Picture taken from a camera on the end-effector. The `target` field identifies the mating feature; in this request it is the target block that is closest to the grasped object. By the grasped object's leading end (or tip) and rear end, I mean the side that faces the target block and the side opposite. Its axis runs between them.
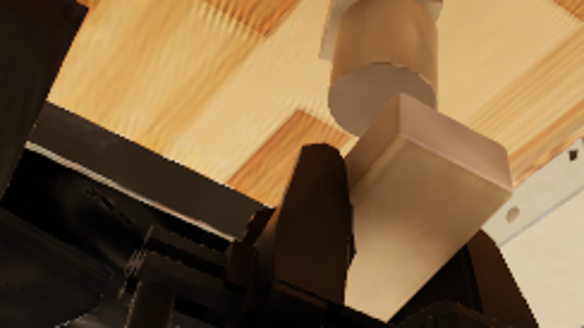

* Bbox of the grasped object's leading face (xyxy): [258, 86, 510, 302]
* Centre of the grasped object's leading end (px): (377, 205)
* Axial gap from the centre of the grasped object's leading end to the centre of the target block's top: 36 mm
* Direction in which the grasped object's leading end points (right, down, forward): [0.00, -0.58, 0.81]
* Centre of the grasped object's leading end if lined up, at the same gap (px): (376, 215)
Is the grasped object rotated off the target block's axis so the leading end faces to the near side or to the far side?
Far side
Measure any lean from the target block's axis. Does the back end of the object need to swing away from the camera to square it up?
Yes
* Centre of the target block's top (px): (382, 105)
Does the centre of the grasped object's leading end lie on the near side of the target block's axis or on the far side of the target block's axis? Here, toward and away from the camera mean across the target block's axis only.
Near side
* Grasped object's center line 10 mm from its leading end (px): (376, 237)
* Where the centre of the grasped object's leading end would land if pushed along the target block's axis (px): (383, 95)
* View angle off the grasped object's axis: 44°
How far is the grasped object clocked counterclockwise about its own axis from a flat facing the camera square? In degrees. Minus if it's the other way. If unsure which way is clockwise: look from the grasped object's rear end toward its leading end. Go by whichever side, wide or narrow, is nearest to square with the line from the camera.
-31
